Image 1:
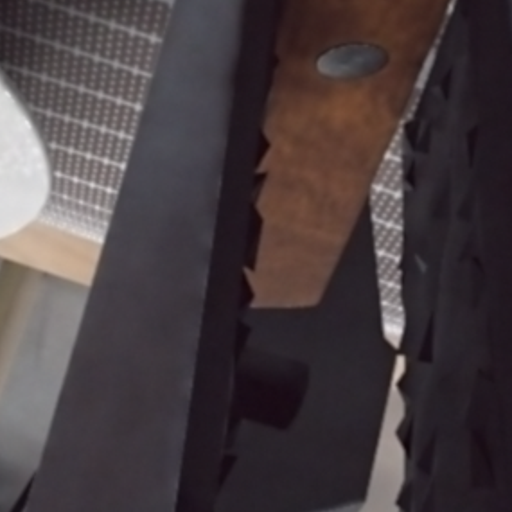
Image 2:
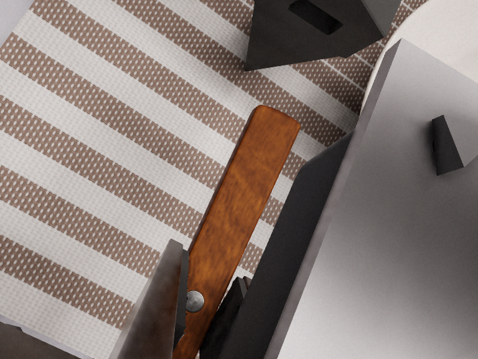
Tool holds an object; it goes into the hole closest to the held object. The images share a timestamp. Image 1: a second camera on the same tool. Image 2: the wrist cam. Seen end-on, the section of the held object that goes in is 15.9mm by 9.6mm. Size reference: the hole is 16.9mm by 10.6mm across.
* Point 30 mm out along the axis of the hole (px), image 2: (277, 97)
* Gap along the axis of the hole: 34.7 mm
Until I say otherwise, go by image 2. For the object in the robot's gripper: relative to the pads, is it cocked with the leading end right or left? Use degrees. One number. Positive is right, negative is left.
-1
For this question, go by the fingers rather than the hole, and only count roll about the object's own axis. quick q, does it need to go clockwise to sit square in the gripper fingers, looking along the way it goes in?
yes
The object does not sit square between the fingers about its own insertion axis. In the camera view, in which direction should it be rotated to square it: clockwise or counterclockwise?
Clockwise
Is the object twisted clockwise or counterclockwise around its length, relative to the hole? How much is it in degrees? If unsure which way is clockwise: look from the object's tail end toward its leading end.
Counterclockwise, 17°
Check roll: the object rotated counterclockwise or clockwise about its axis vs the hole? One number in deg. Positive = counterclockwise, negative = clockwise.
17
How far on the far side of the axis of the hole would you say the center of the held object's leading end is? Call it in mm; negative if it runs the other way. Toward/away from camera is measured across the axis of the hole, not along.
1.6
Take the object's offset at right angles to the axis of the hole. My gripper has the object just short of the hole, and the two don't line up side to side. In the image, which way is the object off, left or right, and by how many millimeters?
Right, 2.4 mm
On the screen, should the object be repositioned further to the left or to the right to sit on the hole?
It should be repositioned further to the left.
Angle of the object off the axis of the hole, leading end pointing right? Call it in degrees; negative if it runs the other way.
0
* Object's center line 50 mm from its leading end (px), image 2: (209, 265)
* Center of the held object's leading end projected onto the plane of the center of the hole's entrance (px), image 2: (320, 22)
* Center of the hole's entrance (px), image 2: (314, 16)
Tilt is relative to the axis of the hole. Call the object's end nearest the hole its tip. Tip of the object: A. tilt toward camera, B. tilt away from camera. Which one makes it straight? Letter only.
A
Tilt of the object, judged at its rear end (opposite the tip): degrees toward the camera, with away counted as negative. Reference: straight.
4°
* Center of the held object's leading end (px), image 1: (261, 271)
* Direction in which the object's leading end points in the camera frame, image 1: [-0.12, 0.44, 0.89]
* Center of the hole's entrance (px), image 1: (248, 382)
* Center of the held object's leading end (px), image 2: (277, 115)
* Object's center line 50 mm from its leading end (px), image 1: (329, 72)
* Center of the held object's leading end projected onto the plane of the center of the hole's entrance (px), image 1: (231, 371)
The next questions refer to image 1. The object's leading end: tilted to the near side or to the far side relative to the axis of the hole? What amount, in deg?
Far side, 3°
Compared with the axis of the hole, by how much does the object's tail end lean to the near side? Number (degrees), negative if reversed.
3
